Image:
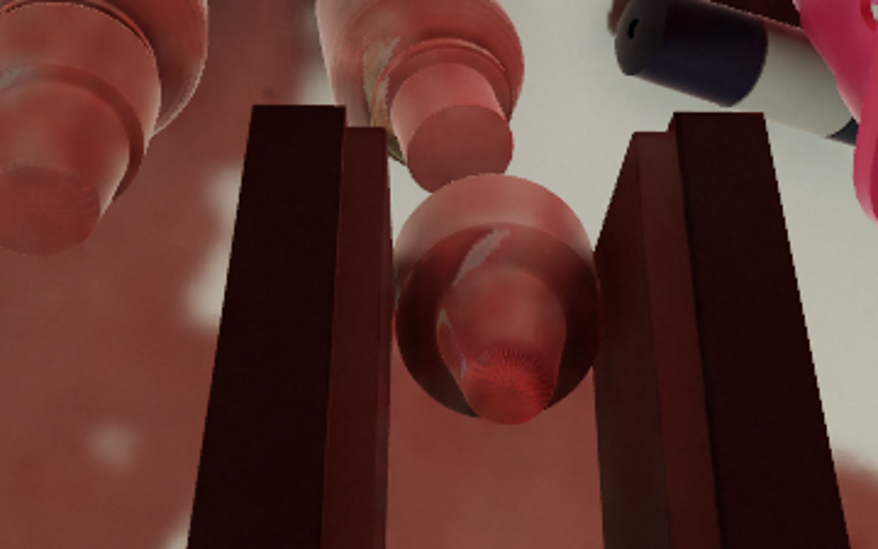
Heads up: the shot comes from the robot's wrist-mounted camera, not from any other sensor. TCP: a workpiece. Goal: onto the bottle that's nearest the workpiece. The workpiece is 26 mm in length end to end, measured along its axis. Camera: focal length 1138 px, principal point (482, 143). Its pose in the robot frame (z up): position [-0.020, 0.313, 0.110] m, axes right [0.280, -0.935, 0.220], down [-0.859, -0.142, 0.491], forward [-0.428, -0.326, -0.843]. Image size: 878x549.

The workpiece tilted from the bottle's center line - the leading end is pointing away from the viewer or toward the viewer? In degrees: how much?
away, 20 degrees
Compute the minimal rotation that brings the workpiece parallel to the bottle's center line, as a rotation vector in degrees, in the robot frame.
[15, -14, 0]
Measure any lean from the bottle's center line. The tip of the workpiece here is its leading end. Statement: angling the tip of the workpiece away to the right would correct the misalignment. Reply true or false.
false
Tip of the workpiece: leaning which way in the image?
Right
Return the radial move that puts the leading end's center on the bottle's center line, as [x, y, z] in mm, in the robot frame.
[-3.1, -3.9, 0.0]
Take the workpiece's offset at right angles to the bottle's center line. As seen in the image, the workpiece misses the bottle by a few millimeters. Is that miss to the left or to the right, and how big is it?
To the left, 1.5 mm
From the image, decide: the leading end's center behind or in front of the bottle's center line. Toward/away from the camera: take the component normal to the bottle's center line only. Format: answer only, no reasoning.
in front
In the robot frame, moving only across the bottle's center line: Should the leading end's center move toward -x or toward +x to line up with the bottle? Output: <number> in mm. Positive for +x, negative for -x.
-3.1
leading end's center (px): (492, 270)
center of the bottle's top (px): (460, 152)
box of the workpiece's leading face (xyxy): [390, 171, 593, 365]
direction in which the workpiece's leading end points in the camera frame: [-0.04, -0.22, 0.98]
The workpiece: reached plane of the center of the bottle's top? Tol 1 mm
no
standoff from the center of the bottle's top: 28.5 mm
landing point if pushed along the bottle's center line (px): (435, 124)
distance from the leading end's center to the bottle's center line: 5.0 mm
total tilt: 20 degrees
